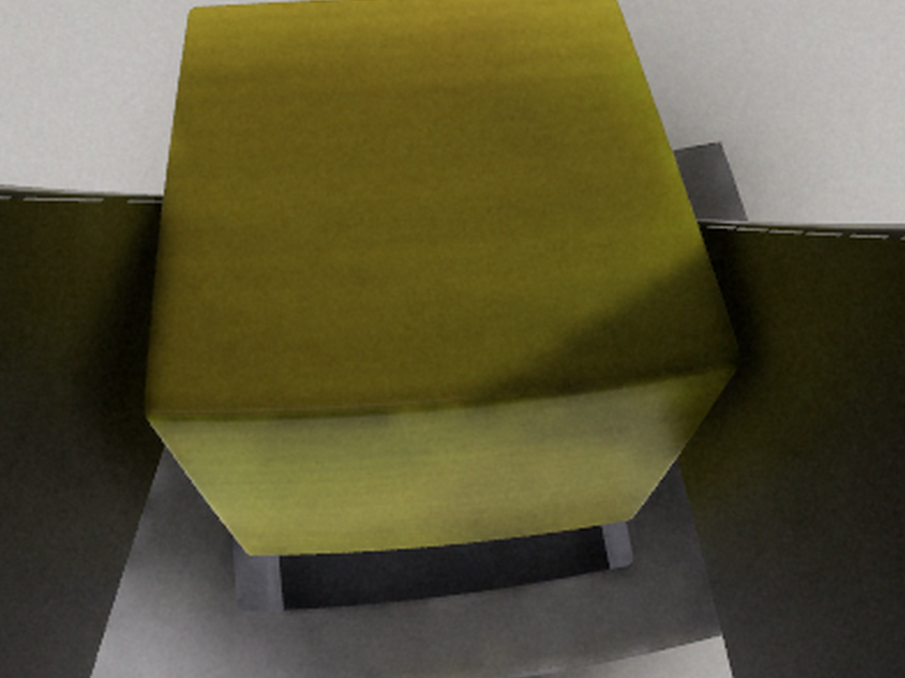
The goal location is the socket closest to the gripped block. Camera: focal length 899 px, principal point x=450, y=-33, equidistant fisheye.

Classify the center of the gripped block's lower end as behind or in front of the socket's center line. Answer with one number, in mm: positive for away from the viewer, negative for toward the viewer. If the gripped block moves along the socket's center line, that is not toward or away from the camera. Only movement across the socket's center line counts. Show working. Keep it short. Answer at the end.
Bottom at x=423, y=378, socket at x=410, y=416
Gap along the axis ≈ 8.9 mm
Pushed straight in, it lands at x=428, y=394
Its miss has a component of 15.4 px away from the viewer
Scale that way ≈ 6.33 px/mm
Offset = 15.4 / 6.33 = 2.4 mm
Answer: 2.4

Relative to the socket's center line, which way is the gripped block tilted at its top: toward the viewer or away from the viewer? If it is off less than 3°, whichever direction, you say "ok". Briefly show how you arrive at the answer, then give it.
Bottom at x=423, y=378
50 mm back along its center line: x=421, y=162
If it were straight, that would be at x=378, y=223
The difference has a component of 48.0 px away from the viewer
At about 9.34 px/mm, that's 48.0 / 9.34 = 5.1 mm
Its top leans asin(5.1 / 50) = 6° that way, so its bottom points toward the viewer
Answer: Away

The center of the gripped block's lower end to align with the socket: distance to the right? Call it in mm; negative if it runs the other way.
-3.6

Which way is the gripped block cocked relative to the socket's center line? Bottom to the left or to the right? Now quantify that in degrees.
Left, 7°
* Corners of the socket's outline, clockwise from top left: x=223, y=270, x=561, y=226, x=634, y=564, x=237, y=612
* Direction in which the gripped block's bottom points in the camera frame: [-0.02, 0.77, 0.64]
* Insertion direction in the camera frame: [0.06, 0.68, 0.73]
